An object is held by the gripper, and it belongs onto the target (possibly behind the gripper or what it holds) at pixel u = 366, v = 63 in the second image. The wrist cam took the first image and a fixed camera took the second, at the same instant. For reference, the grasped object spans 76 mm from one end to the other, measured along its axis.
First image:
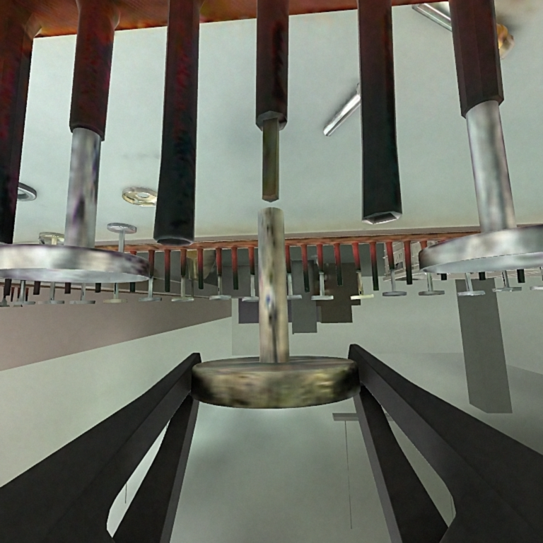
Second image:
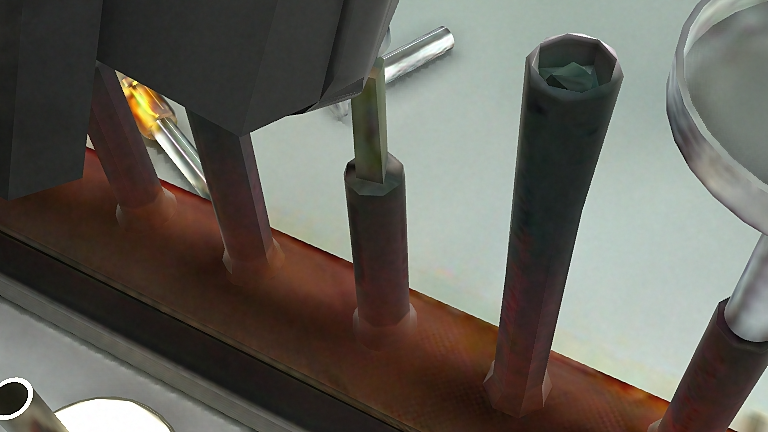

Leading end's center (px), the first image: (270, 213)
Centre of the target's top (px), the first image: (270, 199)
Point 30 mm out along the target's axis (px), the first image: (272, 260)
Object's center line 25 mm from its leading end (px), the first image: (272, 264)
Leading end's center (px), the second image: (363, 40)
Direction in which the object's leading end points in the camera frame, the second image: [0.12, 0.50, 0.86]
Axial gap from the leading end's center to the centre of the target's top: 7.4 mm
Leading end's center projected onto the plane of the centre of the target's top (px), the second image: (365, 65)
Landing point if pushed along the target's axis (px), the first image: (270, 198)
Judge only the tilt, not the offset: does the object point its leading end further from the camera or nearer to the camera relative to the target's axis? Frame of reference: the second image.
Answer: Further
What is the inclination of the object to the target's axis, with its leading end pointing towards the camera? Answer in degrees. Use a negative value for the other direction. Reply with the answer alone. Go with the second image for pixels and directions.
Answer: -6
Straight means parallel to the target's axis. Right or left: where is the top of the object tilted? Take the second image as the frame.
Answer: left
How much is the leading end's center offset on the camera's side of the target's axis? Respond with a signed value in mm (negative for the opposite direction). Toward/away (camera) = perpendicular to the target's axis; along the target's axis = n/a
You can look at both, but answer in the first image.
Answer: +0.5
